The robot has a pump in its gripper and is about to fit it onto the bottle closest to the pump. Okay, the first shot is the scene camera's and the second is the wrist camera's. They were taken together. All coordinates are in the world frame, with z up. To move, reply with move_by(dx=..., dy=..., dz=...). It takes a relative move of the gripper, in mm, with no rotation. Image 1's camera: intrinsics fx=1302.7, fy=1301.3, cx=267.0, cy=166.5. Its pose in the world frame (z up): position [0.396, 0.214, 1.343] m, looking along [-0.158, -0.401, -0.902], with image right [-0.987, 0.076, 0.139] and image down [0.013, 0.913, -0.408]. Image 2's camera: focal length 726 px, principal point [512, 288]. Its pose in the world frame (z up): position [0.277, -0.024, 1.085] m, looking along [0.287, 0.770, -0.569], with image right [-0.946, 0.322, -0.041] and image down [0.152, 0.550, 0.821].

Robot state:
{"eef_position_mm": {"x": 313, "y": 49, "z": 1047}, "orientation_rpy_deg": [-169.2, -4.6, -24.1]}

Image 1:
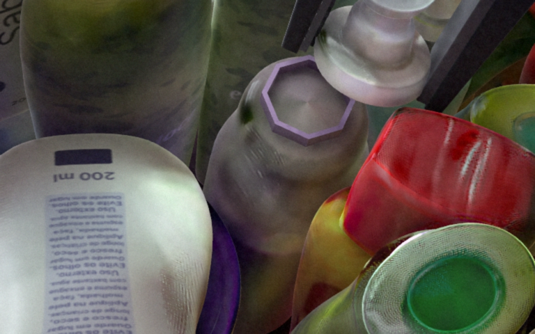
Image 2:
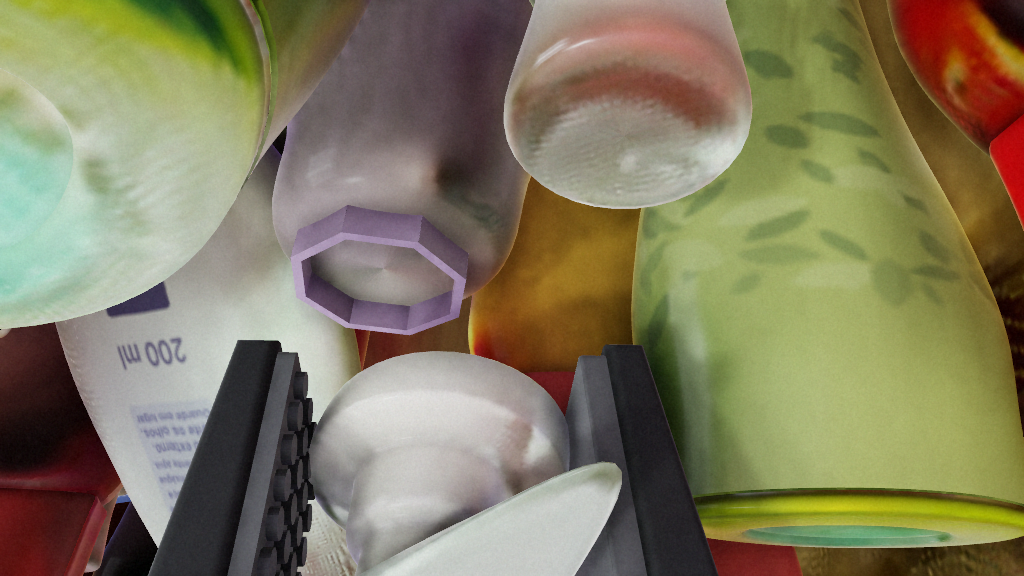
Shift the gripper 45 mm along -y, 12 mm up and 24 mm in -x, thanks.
move_by(dx=-24, dy=-45, dz=12)
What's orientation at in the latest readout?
[-169.2, -4.6, -24.1]
